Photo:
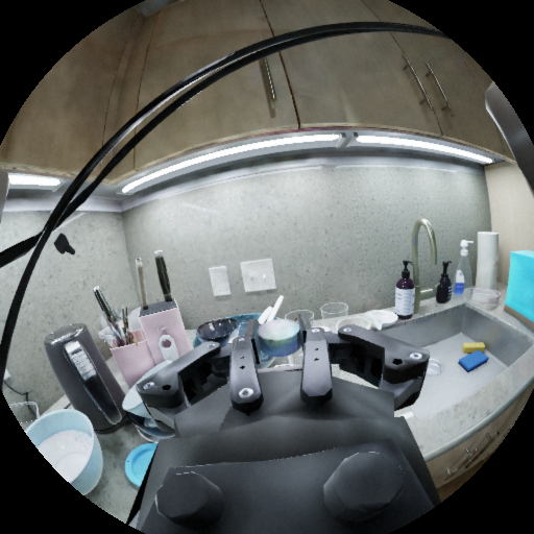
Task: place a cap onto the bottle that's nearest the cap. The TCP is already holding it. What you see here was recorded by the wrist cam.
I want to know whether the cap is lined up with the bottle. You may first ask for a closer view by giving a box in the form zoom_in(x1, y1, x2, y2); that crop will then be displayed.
zoom_in(230, 300, 340, 410)
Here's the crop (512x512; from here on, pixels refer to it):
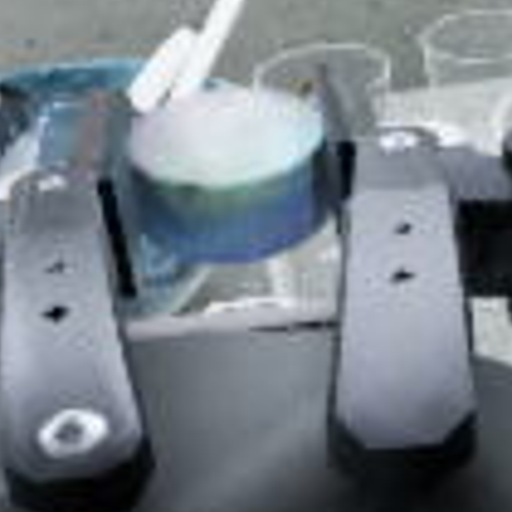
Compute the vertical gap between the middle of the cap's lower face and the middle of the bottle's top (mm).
19.2 mm
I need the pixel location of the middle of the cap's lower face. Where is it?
[235, 205]
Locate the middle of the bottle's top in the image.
[251, 345]
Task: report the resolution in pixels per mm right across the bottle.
6.1
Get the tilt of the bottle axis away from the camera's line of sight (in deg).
49.7°
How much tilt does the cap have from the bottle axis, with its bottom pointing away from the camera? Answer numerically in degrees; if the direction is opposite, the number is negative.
3.1
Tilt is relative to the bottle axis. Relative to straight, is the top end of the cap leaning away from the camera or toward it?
It leans 3.1 degrees toward the camera.
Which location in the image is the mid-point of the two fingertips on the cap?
[226, 125]
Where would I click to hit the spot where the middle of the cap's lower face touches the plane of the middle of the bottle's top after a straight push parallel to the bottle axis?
[247, 293]
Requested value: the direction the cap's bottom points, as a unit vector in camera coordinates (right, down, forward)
[0.13, 0.97, 0.22]
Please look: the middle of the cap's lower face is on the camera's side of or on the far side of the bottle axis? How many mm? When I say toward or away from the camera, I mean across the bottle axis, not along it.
Far side, 15.2 mm
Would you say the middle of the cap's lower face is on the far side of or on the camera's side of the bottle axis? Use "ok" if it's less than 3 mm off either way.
Far side
